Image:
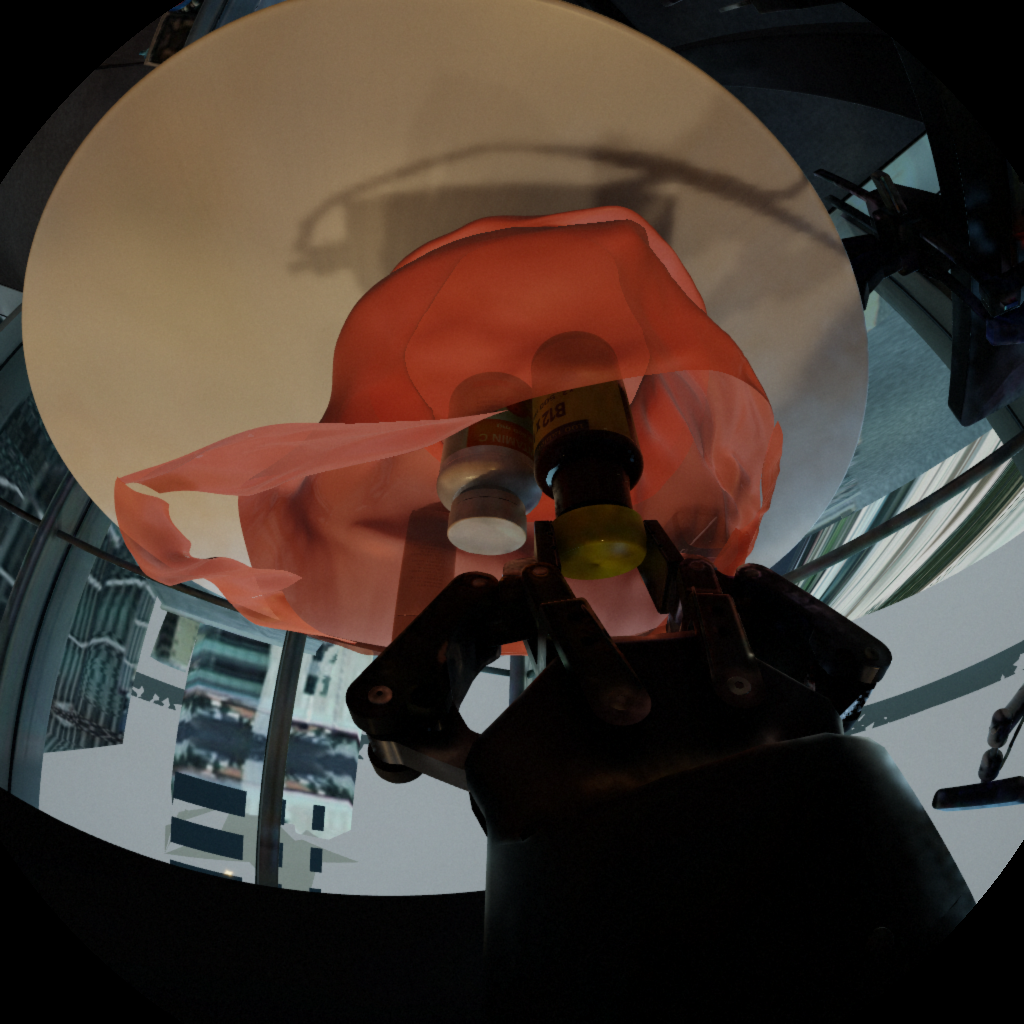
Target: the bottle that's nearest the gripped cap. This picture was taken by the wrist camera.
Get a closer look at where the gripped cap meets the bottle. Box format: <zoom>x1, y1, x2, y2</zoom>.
<zoom>540, 460, 680, 600</zoom>
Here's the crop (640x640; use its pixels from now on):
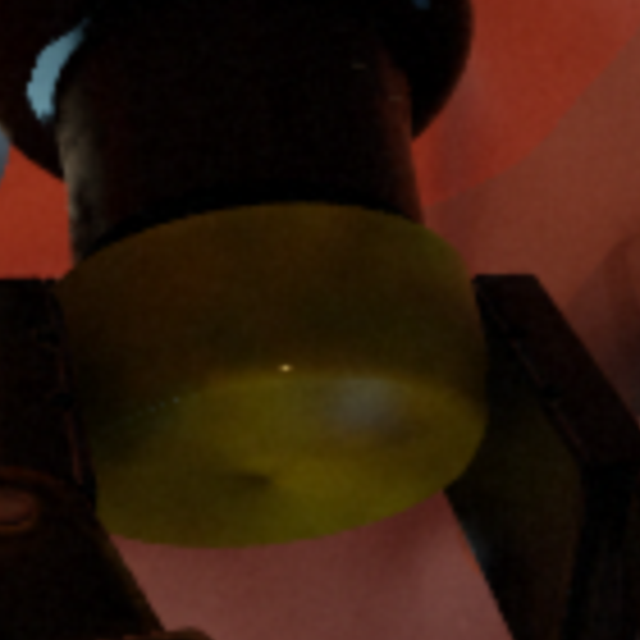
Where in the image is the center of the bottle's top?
x=251, y=282
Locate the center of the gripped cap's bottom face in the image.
x=251, y=320
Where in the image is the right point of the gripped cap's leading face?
x=471, y=291
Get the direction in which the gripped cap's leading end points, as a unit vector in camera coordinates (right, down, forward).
[-0.02, -0.86, 0.51]
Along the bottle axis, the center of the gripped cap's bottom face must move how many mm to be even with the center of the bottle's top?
4.0 mm
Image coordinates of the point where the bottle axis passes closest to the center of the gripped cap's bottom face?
x=256, y=320
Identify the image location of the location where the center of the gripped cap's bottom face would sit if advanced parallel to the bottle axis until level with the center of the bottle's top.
x=247, y=282
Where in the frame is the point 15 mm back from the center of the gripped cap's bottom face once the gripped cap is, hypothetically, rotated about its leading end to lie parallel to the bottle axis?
x=266, y=472
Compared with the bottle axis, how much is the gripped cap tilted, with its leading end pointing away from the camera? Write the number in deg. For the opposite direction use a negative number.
-2.6
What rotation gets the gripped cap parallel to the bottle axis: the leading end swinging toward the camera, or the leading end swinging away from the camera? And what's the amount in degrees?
Away, 2.6 deg
